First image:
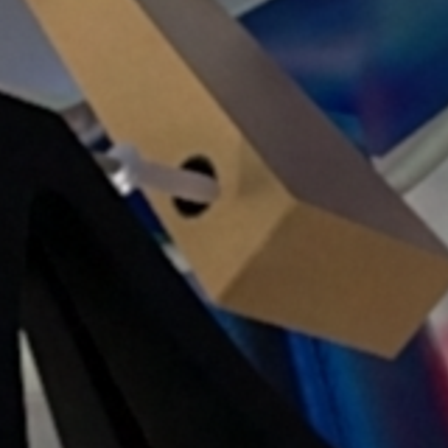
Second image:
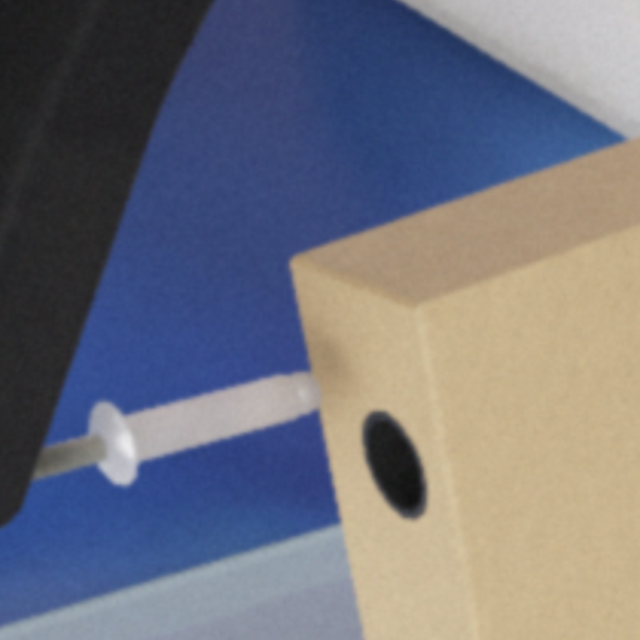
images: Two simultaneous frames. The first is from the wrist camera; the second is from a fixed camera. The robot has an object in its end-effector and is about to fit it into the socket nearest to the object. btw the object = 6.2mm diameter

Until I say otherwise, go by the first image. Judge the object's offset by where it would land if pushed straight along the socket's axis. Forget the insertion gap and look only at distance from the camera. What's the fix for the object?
Move it away from the camera.
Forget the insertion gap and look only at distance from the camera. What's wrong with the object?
Too close to the camera.
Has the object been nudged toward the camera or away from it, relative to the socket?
Toward it
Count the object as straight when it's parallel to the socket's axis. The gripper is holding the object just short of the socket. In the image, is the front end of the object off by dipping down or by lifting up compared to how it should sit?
up
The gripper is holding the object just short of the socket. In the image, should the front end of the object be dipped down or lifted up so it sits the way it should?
down
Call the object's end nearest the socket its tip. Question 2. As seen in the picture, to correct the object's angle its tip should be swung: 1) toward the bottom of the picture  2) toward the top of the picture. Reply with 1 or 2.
1
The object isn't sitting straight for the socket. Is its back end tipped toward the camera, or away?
Toward
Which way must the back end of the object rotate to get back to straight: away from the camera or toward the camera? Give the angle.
Away from the camera, 4°
